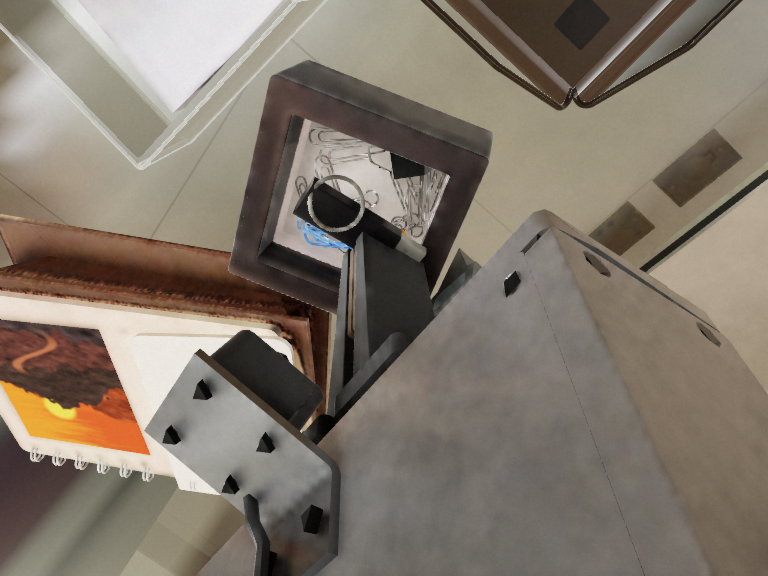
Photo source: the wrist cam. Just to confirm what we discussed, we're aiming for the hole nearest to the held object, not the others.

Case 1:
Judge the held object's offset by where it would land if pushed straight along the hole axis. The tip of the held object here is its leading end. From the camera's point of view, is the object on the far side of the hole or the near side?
The near side

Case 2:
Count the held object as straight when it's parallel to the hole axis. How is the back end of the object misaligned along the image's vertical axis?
Tilted down

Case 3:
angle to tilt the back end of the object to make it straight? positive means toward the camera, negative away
-8°

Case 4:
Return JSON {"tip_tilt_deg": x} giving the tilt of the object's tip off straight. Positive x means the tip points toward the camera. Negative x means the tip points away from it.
{"tip_tilt_deg": -8}
